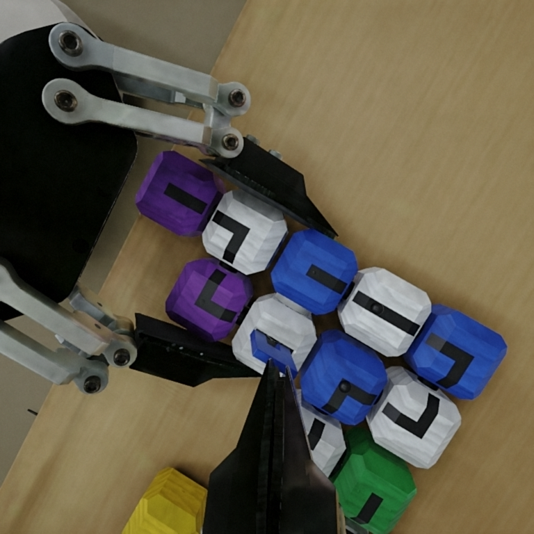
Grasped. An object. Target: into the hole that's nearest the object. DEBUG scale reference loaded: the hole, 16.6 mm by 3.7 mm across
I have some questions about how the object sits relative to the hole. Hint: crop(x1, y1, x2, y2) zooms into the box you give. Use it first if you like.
crop(200, 300, 300, 400)
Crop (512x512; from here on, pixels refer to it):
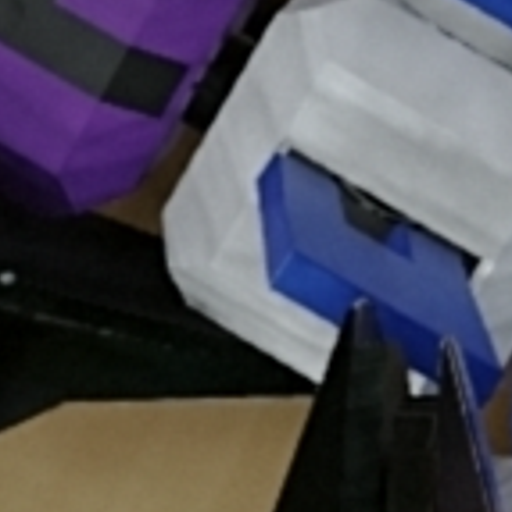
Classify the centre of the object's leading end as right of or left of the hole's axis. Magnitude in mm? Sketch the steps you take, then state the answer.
Leading end at (354, 206), hole at (372, 224)
Gap along the axis ≈ 4.6 mm
Pushed straight in, it lands at (360, 192)
Its miss has a component of 12.7 px left
Scale that way ≈ 13.22 px/mm
Offset = 12.7 / 13.22 = 1.0 mm
Final answer: Left, 1.0 mm
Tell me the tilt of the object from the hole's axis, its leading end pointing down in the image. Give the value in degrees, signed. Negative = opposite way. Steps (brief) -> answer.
Leading end at (354, 206)
20 mm back along its center line: (383, 316)
If it were straight, that would be at (326, 283)
The difference has a component of 34.4 px down in the image
At about 15.7 px/mm, that's 34.4 / 15.7 = 2.2 mm
Its tail end leans asin(2.2 / 20) = 6° that way, so its leading end points up in the image
Final answer: -6
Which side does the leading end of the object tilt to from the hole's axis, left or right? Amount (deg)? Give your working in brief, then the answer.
Leading end at (354, 206)
20 mm back along its center line: (383, 316)
If it were straight, that would be at (326, 283)
The difference has a component of 56.8 px right
At about 15.94 px/mm, that's 56.8 / 15.94 = 3.6 mm
Its tail end leans asin(3.6 / 20) = 10° that way, so its leading end points left
Final answer: Left, 10 degrees
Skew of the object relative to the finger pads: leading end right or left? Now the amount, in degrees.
Left, 15 degrees
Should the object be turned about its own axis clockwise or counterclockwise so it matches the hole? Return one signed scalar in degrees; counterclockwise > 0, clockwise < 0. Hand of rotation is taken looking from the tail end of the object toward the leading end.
+3
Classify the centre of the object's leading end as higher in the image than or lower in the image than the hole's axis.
Higher
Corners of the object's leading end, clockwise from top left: (275, 143), (448, 245), (432, 268), (259, 167)
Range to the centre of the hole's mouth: 14.6 cm
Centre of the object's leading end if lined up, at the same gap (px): (367, 240)
